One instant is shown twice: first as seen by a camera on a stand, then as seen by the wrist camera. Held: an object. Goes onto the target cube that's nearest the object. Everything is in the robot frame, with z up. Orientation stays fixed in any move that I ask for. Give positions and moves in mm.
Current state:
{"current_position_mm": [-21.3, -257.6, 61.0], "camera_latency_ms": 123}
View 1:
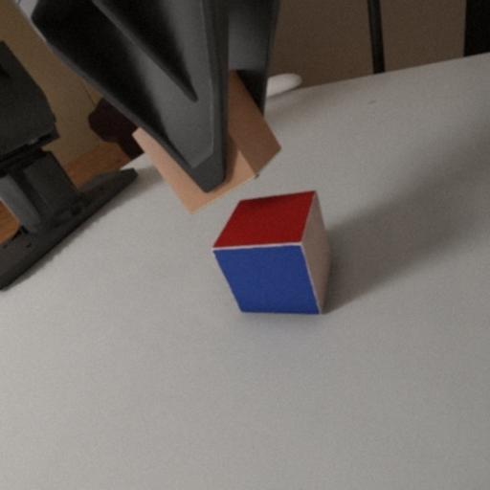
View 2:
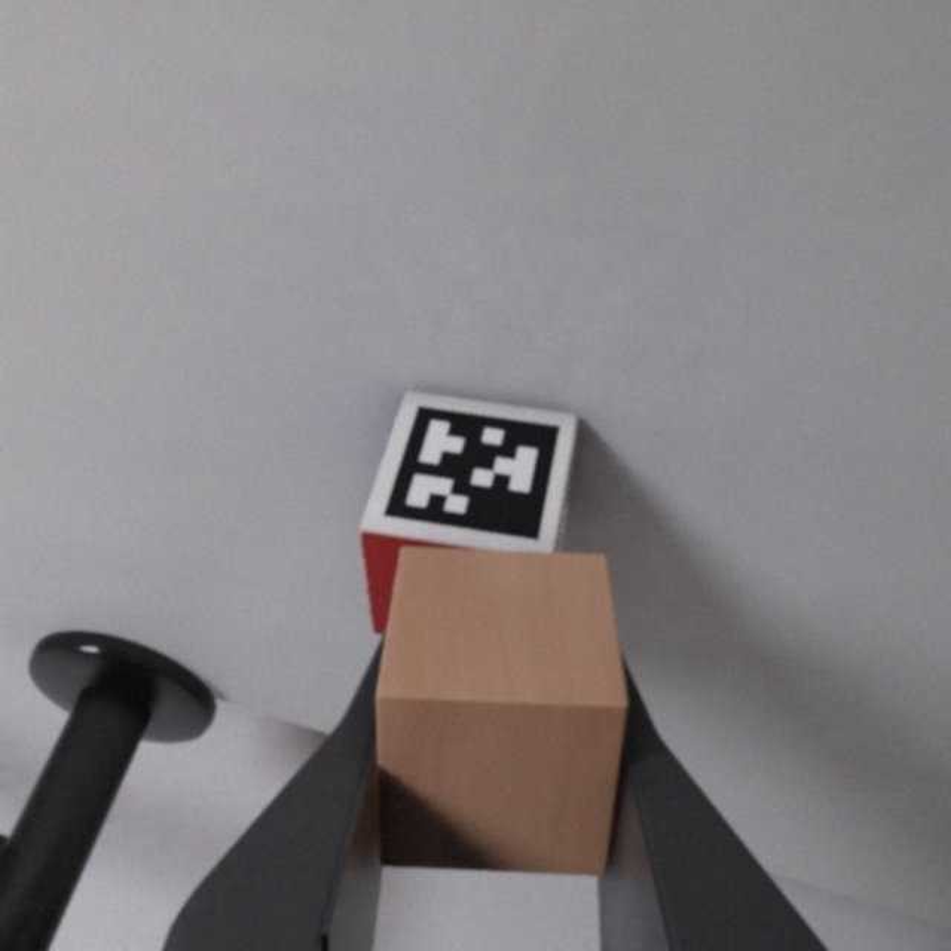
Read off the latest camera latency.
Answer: 123 ms
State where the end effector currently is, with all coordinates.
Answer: [-21.3, -257.6, 61.0]
